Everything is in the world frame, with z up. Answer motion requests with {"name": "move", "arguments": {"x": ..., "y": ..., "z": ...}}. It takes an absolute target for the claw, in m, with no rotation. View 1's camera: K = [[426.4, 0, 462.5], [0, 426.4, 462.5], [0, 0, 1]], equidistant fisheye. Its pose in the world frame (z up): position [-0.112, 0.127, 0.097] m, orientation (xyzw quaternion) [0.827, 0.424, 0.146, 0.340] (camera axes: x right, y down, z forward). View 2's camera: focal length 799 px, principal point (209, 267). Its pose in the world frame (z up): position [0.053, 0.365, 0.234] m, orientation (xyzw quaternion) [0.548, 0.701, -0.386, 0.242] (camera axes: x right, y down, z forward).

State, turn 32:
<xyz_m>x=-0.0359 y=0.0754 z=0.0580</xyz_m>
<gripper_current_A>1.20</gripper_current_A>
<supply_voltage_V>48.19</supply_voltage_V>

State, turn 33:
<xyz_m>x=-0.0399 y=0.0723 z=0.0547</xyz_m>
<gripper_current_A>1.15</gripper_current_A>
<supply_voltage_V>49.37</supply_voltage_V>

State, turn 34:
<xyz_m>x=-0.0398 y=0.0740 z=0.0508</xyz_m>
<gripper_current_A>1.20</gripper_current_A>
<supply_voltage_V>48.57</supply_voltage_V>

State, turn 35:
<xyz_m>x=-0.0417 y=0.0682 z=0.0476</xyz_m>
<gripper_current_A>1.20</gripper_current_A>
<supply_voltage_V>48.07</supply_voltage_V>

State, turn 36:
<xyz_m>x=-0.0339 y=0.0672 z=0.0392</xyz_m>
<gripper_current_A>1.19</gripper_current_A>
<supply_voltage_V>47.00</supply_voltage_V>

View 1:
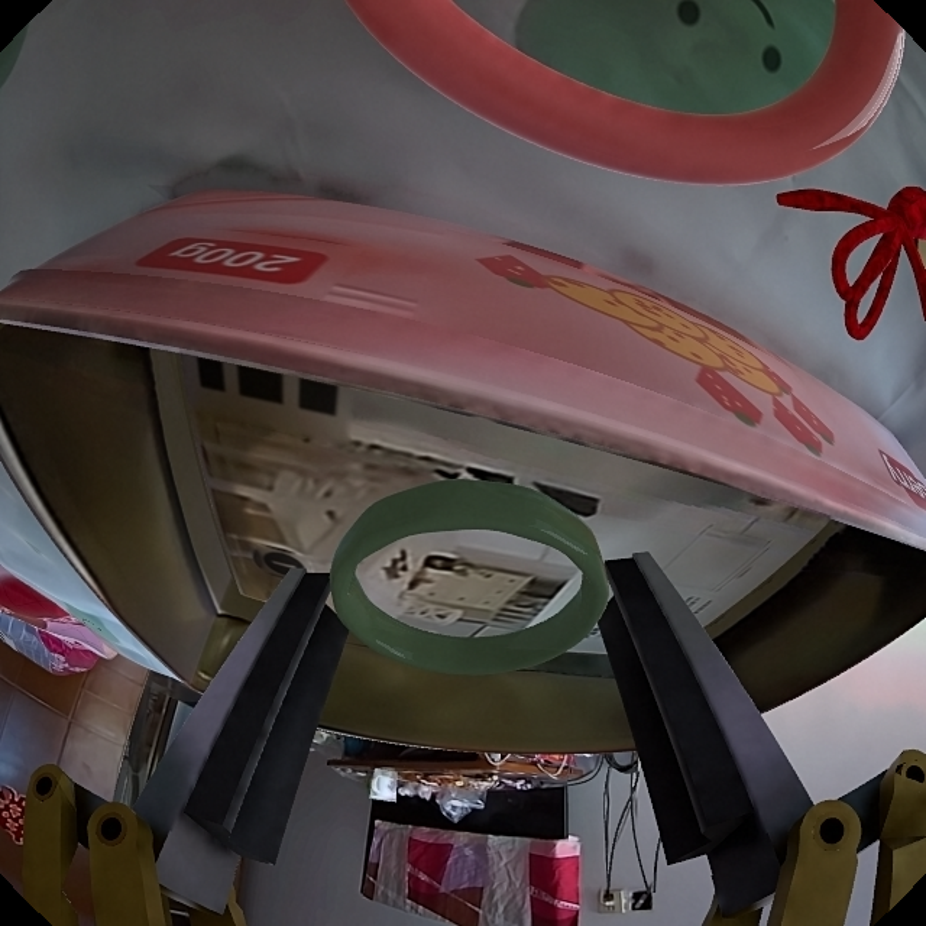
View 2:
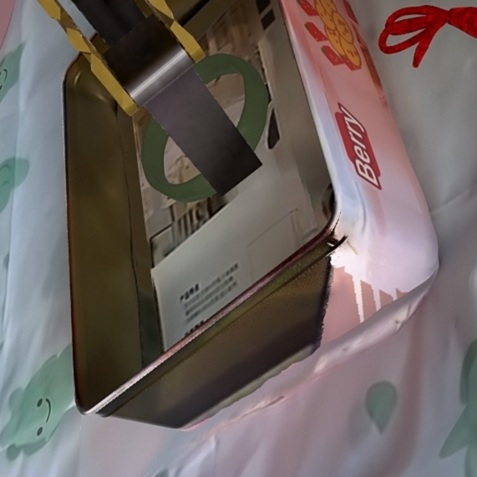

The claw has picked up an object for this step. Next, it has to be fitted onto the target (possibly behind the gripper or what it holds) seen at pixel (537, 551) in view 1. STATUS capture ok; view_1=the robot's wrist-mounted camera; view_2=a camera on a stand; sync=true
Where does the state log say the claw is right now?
x=-0.0339 y=0.0672 z=0.0392
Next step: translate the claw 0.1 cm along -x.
{"name": "move", "arguments": {"x": -0.0349, "y": 0.0672, "z": 0.0392}}
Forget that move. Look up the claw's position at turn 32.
x=-0.0359 y=0.0754 z=0.0580
